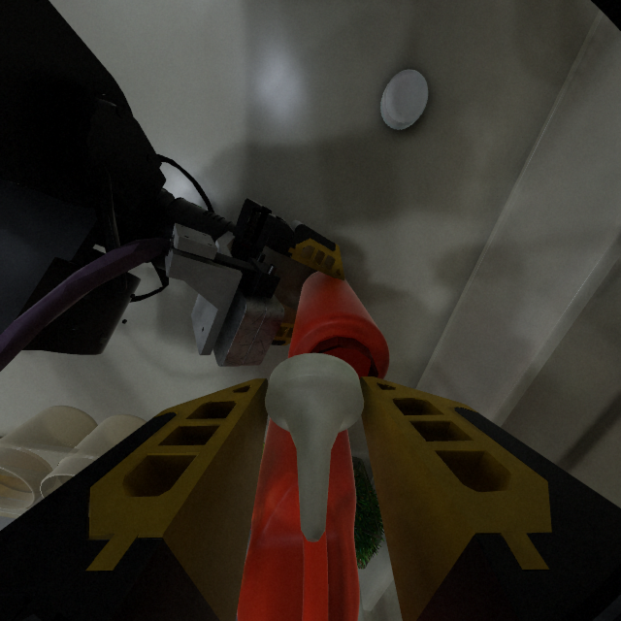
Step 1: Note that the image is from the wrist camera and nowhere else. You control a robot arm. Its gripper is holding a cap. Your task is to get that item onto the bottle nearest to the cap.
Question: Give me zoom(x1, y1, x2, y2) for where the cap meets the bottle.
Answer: zoom(170, 260, 500, 590)
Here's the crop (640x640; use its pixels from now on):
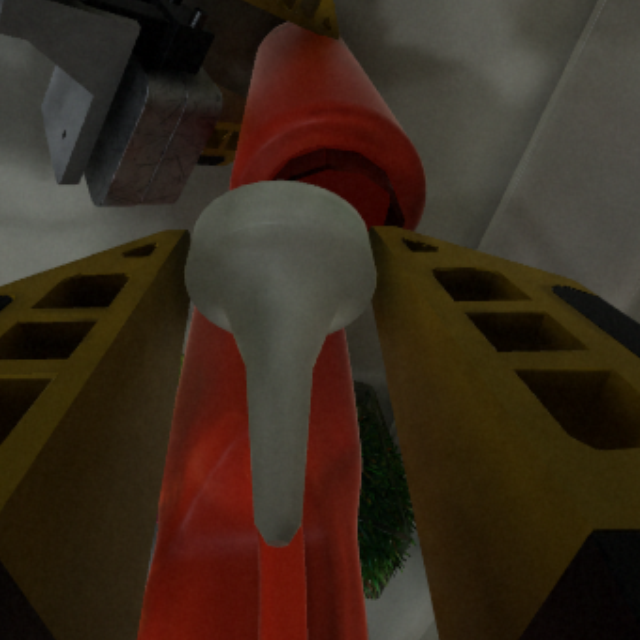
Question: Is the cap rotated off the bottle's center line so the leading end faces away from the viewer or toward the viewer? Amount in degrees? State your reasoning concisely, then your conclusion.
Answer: If it were straight, the cap would be seen about 39° from end-on
It's seen about 50° from end-on
Its tail end leans 50 - 39 = 11° away from the viewer, so its leading end points toward the viewer
So: toward, 11°
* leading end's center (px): (280, 242)
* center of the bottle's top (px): (333, 227)
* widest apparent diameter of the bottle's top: 142 px
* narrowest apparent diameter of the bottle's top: 117 px
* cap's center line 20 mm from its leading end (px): (279, 326)
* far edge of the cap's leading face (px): (289, 296)
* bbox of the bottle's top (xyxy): [262, 165, 403, 282]
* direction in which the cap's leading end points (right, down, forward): [0.02, -0.51, 0.86]
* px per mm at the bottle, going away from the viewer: 3.4
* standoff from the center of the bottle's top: 5.3 mm
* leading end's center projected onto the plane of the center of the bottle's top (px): (280, 228)
